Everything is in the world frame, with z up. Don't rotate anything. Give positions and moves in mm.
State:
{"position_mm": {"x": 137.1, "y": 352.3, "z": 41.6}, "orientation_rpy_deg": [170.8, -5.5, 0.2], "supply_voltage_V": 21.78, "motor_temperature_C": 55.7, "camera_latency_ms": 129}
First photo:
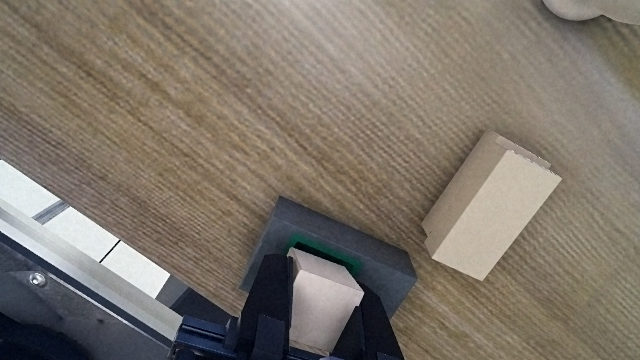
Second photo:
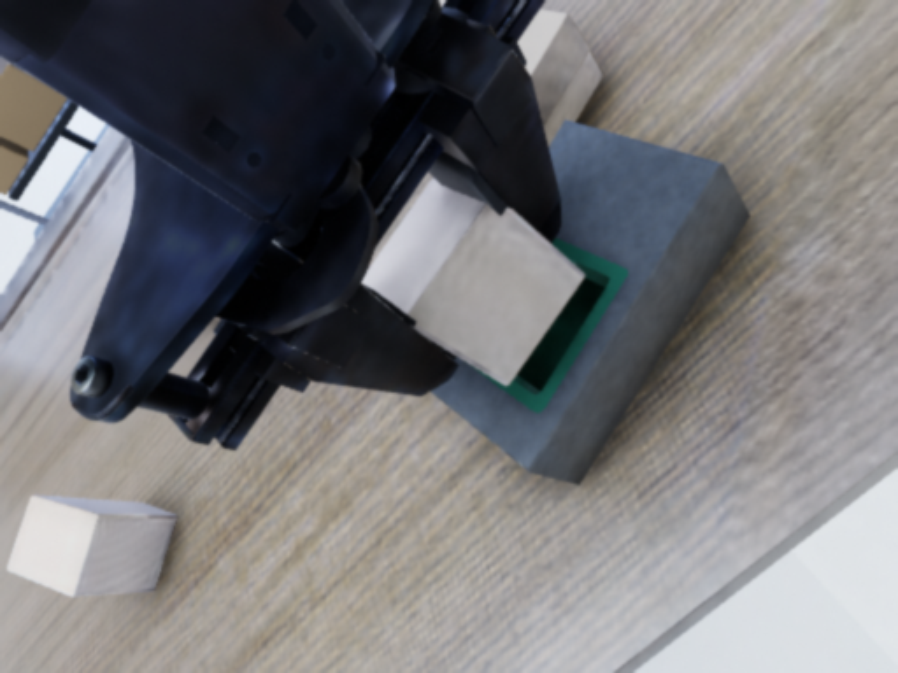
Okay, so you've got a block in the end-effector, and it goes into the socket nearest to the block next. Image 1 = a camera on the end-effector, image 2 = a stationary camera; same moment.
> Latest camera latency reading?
129 ms
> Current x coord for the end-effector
137.1 mm
